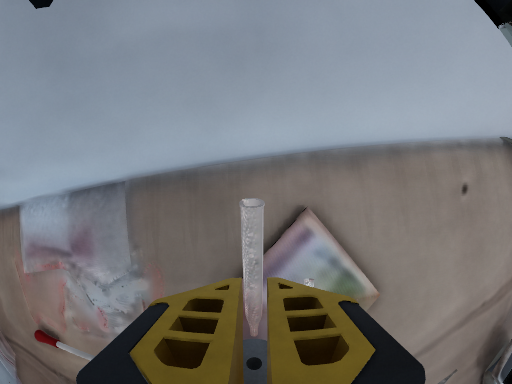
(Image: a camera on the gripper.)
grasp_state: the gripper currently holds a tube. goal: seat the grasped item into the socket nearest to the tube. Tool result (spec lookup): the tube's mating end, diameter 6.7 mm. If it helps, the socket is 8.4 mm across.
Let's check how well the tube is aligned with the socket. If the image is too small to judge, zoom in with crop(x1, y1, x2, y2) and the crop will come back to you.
crop(210, 244, 350, 384)
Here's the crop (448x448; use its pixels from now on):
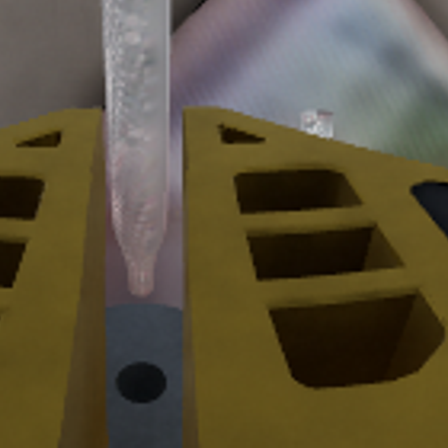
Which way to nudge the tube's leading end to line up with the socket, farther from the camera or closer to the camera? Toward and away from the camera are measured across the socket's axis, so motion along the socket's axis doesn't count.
farther
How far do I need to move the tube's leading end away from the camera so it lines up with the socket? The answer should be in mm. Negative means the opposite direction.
2
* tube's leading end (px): (141, 286)
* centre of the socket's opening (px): (141, 382)
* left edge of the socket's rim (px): (115, 382)
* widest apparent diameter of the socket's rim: 51 px
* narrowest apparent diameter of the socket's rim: 41 px
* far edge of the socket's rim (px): (141, 362)
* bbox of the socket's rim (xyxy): [115, 362, 166, 403]
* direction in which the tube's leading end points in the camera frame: [0.00, 0.94, 0.35]
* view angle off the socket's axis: 28°
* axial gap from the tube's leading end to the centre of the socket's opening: 34 mm
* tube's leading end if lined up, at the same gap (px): (139, 274)
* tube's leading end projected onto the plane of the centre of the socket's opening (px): (142, 392)
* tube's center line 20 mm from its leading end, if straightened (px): (139, 193)
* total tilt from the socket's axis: 0°
